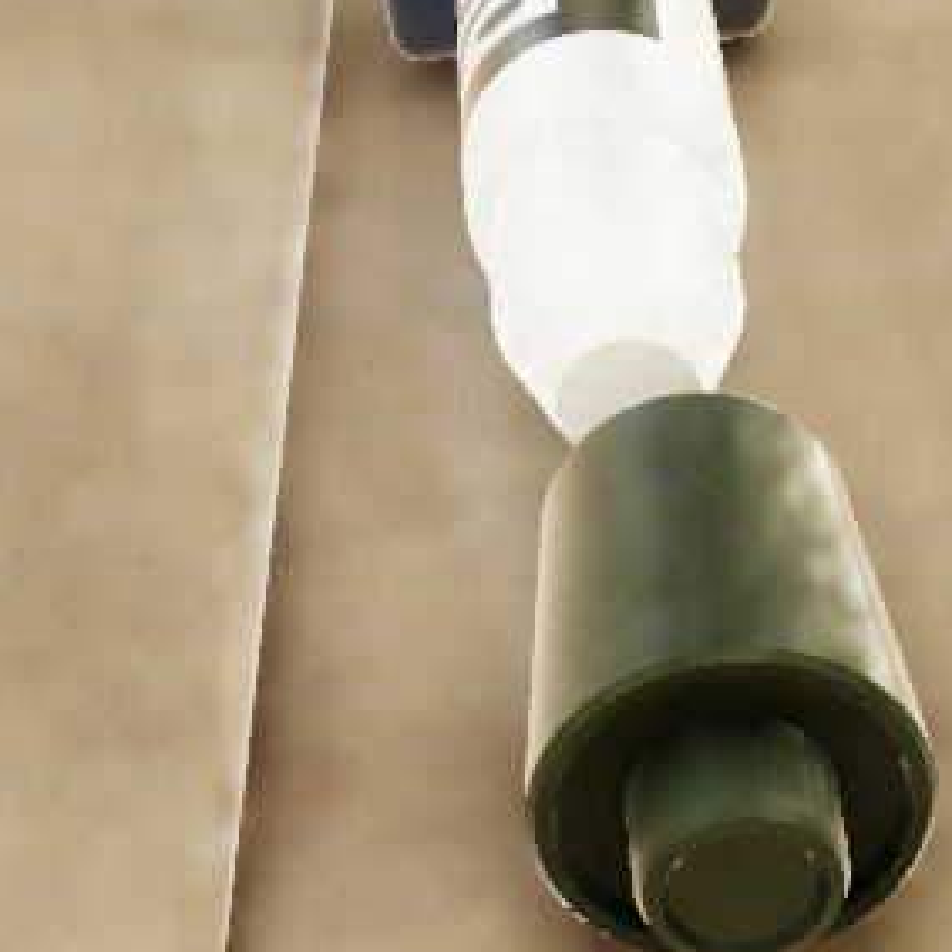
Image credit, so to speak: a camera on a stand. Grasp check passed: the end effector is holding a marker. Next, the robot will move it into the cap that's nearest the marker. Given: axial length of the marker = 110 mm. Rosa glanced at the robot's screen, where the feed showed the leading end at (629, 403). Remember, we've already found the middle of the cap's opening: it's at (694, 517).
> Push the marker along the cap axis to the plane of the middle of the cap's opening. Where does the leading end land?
(642, 526)
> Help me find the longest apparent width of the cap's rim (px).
290 px
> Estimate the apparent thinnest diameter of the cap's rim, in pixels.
236 px
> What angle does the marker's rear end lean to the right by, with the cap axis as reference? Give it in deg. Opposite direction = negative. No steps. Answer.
0
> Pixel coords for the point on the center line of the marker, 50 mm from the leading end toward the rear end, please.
(584, 17)
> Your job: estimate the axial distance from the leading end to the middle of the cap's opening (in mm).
11.5 mm
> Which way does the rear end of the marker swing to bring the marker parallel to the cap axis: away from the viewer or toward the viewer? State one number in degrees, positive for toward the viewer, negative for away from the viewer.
0
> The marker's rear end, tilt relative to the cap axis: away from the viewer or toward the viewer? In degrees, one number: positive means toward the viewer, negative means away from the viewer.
0
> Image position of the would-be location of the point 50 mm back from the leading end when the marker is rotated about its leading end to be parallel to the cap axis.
(588, 11)
